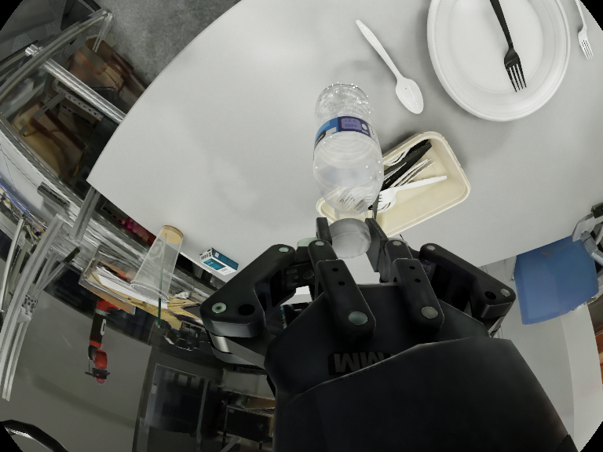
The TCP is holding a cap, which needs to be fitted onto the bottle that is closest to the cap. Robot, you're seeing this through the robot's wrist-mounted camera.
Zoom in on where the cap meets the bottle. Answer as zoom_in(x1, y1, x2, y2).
zoom_in(300, 170, 400, 270)
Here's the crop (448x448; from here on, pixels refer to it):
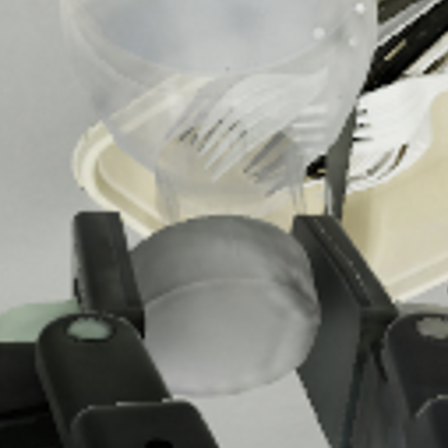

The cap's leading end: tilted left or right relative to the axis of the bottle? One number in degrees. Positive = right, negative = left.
-6

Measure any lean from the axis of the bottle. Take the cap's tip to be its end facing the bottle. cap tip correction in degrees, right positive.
6

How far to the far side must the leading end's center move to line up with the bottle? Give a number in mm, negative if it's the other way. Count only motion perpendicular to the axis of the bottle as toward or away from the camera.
3

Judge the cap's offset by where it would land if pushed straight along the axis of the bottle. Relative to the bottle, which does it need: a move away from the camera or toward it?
away

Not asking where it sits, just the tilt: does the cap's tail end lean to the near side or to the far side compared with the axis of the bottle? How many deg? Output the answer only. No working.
2° to the near side

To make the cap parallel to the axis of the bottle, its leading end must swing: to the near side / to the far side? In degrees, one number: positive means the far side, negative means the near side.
-2

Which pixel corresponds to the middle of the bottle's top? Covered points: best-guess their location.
[232, 214]

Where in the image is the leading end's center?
[211, 278]

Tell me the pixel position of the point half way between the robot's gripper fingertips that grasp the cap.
[201, 269]

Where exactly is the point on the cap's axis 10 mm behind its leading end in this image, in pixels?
[219, 332]

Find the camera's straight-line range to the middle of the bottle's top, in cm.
17.7 cm

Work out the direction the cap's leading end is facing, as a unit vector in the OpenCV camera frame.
[0.00, -0.76, 0.65]

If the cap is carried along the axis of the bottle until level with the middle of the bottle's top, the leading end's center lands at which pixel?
[208, 203]
